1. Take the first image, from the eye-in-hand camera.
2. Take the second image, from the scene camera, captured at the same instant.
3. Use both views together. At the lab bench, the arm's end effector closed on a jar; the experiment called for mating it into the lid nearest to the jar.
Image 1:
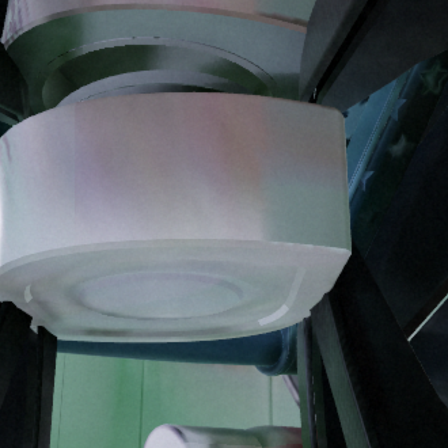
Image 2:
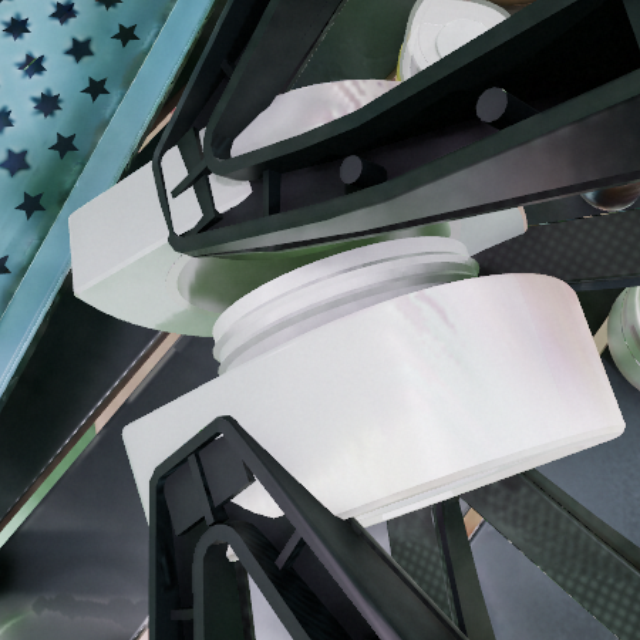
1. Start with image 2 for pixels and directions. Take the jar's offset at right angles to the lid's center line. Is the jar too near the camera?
Yes
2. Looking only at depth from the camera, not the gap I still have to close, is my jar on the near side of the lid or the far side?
It's on the near side.
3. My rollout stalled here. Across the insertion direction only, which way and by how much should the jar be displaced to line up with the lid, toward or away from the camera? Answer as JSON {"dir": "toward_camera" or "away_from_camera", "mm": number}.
{"dir": "away_from_camera", "mm": 0.6}
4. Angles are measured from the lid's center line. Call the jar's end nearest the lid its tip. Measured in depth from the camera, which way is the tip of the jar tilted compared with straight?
Toward the camera
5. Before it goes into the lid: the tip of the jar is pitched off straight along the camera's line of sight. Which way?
Toward the lens
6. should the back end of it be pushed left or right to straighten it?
left
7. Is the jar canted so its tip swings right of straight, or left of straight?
Left
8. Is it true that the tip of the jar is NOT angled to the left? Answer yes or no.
no
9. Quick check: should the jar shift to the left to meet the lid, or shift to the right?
It should shift to the left.
